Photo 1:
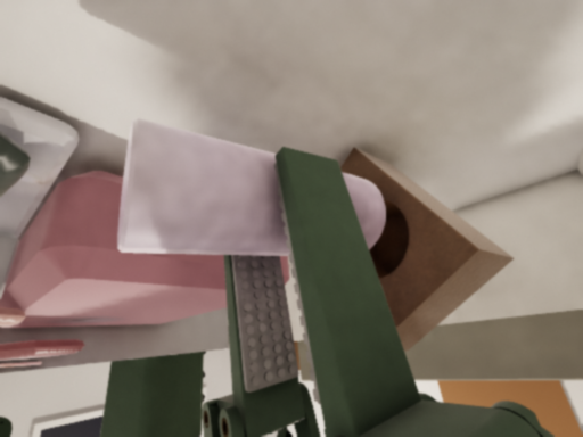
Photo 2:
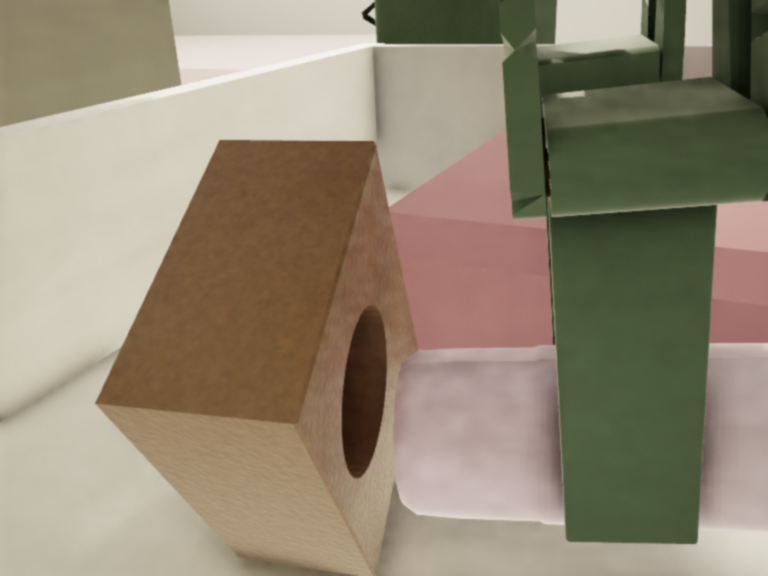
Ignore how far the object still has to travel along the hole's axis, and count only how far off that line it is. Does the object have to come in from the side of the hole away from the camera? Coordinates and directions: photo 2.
Yes

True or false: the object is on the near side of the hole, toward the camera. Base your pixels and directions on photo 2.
False

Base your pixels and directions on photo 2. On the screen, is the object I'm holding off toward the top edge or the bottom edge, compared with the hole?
bottom

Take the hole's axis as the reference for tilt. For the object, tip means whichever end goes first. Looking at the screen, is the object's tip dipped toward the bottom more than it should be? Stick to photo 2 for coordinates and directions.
Yes

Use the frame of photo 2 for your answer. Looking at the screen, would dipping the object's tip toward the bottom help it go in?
No

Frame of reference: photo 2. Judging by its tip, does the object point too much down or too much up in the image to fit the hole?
down
